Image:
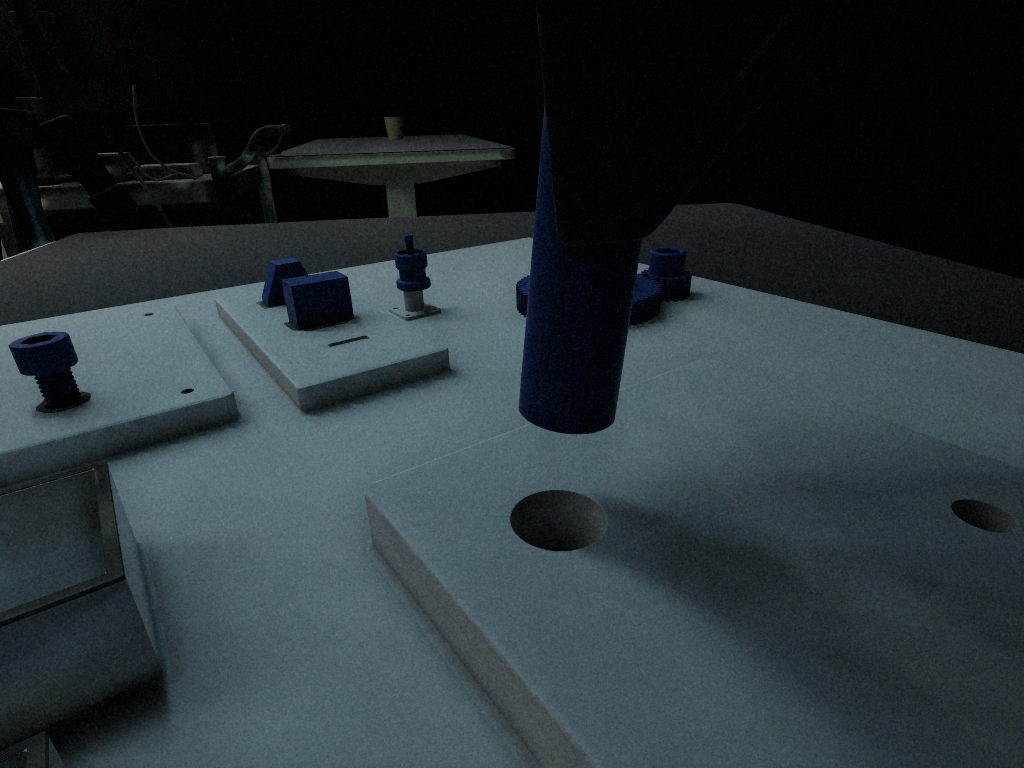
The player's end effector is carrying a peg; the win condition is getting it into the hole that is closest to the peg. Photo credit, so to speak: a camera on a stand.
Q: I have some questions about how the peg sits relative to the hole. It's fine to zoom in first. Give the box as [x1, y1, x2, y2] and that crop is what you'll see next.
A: [430, 140, 920, 630]
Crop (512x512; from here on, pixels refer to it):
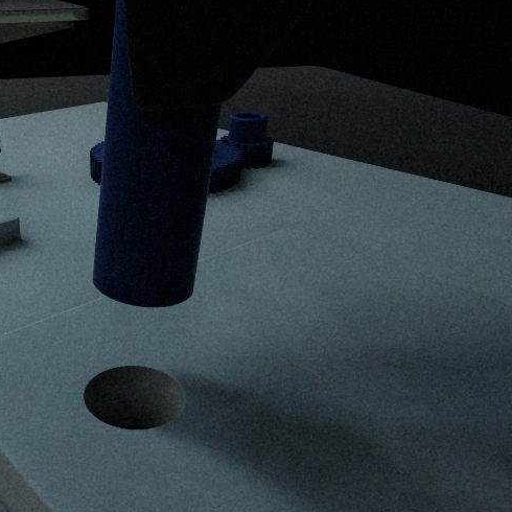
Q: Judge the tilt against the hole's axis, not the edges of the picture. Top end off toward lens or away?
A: away
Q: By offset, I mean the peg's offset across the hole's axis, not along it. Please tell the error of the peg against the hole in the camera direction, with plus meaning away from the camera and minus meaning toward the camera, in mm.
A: +3.3 mm
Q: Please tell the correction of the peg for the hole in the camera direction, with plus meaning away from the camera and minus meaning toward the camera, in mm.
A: -3.3 mm
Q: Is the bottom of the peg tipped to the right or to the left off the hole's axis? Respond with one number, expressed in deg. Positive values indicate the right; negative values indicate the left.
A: -5
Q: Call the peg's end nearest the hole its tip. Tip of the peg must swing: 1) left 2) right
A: 2
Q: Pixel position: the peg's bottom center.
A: (142, 286)
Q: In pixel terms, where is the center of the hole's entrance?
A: (134, 394)
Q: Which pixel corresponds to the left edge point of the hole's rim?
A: (84, 393)
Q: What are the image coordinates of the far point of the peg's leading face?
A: (141, 267)
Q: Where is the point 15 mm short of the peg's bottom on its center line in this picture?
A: (153, 196)
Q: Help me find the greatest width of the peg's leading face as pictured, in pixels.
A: 101
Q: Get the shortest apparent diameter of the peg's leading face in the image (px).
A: 40
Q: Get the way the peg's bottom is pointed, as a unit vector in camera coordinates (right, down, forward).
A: [-0.08, 0.93, 0.36]
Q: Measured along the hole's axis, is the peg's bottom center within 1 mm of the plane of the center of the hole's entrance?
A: no
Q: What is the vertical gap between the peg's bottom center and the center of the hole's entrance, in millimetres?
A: 18.9
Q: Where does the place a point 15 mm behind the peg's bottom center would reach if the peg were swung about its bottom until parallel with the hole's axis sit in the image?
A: (143, 197)
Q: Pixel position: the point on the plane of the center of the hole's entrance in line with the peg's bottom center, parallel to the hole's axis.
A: (140, 383)
